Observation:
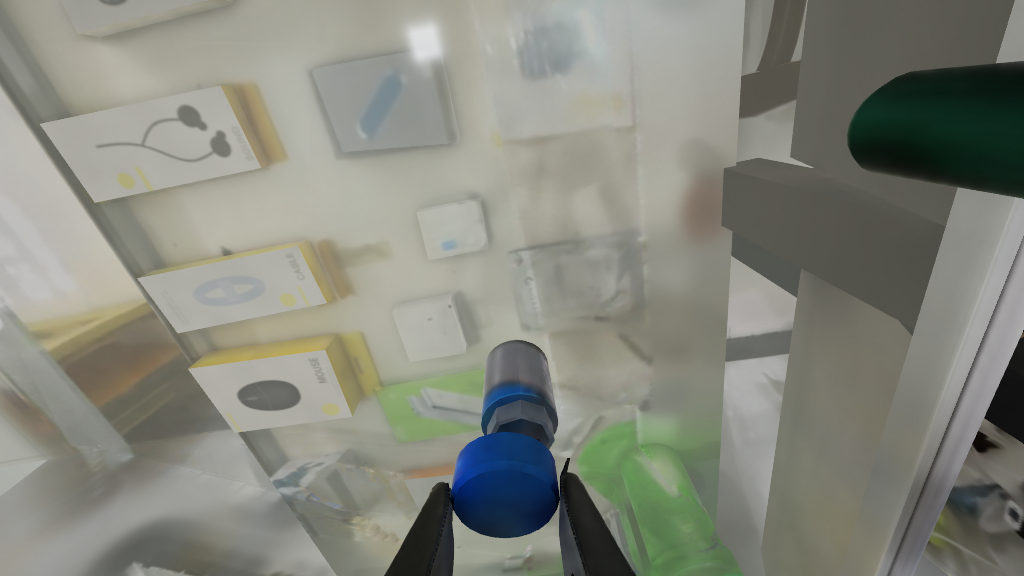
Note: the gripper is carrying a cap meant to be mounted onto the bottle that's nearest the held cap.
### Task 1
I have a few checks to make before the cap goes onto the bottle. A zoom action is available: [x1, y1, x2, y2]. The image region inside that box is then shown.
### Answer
[380, 310, 600, 530]
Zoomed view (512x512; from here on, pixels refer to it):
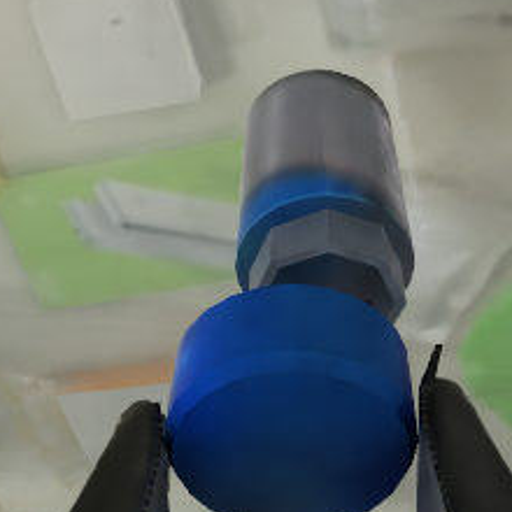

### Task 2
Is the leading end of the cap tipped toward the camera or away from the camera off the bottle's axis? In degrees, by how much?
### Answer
Away, 0.8°

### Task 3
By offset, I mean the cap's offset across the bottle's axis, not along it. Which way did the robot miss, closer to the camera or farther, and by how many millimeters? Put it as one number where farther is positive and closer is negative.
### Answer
-8.2 mm
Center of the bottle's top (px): x=327, y=304
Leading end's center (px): x=292, y=371
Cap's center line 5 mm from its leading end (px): x=291, y=412
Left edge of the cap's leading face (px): x=174, y=374
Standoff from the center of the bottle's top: 16.8 mm
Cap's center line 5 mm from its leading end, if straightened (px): x=292, y=412
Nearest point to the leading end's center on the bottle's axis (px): x=333, y=420
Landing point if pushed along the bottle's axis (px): x=290, y=258
